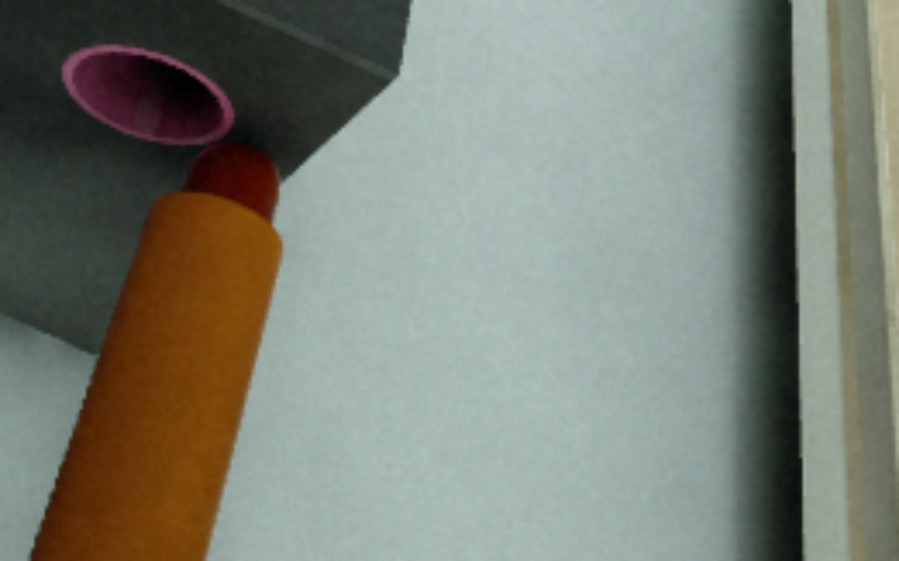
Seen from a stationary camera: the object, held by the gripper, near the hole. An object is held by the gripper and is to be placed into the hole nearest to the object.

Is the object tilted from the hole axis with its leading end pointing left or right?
right
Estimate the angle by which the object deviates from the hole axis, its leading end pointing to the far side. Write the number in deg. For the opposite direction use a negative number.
+8
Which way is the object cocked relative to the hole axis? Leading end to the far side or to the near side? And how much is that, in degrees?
8 degrees to the far side
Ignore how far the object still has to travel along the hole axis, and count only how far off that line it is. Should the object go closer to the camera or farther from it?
Closer
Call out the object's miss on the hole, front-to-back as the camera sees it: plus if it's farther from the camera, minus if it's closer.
+3.5 mm
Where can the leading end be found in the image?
(241,161)
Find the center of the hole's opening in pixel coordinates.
(146,96)
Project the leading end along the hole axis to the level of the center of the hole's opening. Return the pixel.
(244,150)
